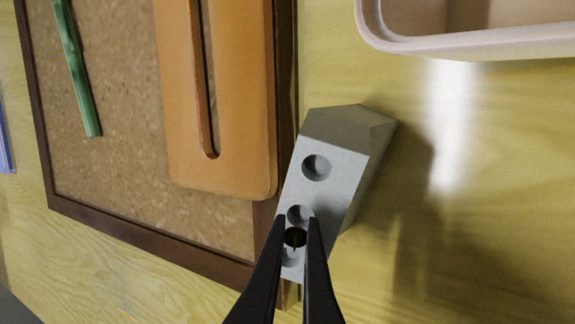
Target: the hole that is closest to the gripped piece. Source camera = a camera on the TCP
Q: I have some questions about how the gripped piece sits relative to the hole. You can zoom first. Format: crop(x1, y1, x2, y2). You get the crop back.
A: crop(250, 180, 350, 280)
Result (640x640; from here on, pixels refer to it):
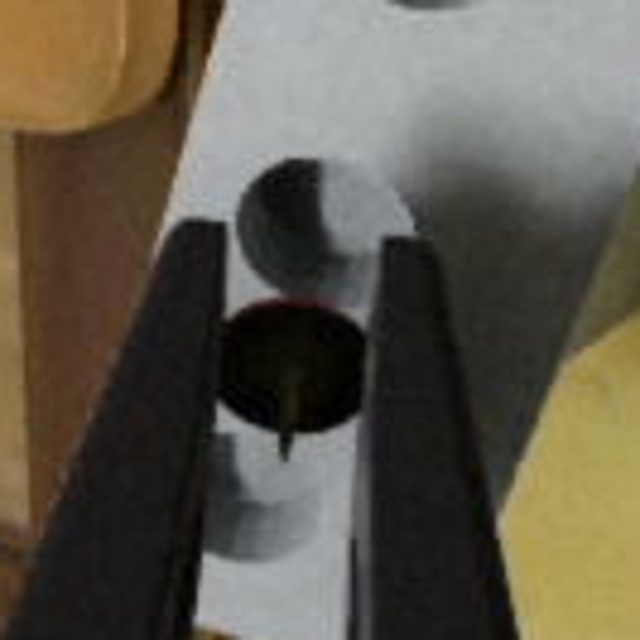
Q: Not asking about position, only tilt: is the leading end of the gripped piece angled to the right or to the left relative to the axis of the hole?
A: left
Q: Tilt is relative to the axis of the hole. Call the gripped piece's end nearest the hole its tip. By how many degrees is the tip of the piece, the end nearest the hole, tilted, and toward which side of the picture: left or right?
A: 7° to the left
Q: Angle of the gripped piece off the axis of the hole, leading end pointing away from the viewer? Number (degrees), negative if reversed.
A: -1
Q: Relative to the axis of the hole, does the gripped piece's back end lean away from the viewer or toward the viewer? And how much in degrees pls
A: away, 1°
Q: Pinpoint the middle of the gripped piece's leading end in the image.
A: (294, 344)
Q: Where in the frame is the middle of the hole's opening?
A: (325, 234)
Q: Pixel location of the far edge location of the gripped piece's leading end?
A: (278, 402)
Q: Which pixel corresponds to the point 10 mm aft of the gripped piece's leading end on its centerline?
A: (284, 454)
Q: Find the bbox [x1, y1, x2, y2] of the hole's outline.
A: [235, 156, 416, 309]
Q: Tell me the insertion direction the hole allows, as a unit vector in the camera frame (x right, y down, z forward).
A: [0.20, -0.45, 0.87]
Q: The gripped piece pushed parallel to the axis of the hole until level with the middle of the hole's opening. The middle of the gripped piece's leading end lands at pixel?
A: (324, 238)
